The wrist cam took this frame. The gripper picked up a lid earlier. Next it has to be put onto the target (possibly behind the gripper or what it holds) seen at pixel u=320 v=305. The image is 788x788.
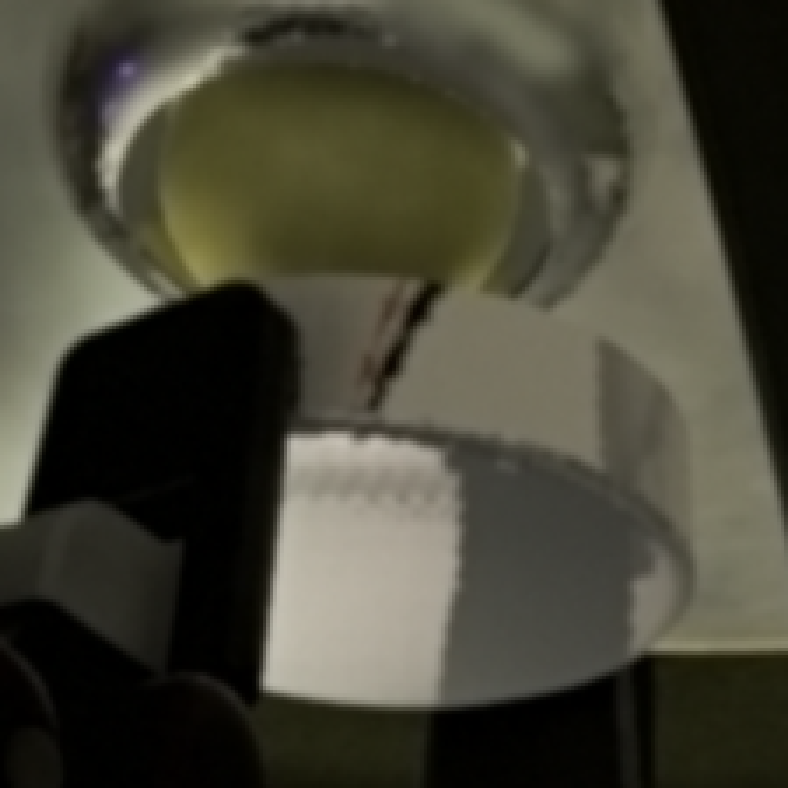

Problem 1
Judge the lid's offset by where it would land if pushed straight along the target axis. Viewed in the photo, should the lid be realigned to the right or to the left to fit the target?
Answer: Left
